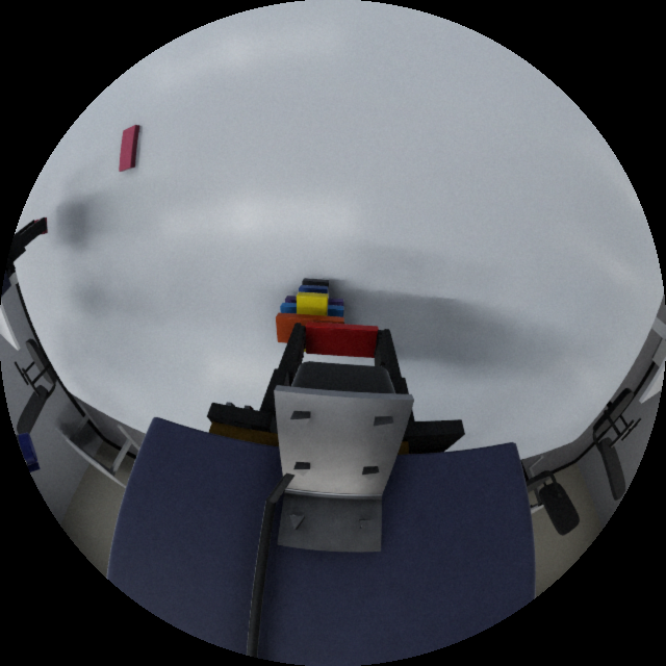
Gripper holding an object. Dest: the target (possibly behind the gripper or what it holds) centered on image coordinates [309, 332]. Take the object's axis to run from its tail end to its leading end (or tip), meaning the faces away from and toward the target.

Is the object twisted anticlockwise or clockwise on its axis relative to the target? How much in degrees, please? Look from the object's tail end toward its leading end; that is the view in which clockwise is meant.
1° anticlockwise

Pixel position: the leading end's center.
[341, 337]

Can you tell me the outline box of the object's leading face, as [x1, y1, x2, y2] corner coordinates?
[306, 320, 378, 352]

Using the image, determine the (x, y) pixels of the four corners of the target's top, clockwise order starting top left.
[274, 316], [344, 321], [342, 348], [276, 343]

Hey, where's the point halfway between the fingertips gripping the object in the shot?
[341, 336]

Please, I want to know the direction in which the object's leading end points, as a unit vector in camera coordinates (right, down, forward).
[0.06, -0.51, 0.86]

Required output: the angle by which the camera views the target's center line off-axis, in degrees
33

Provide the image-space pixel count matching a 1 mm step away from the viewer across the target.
1.3

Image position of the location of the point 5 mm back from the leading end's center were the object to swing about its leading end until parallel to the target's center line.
[341, 341]
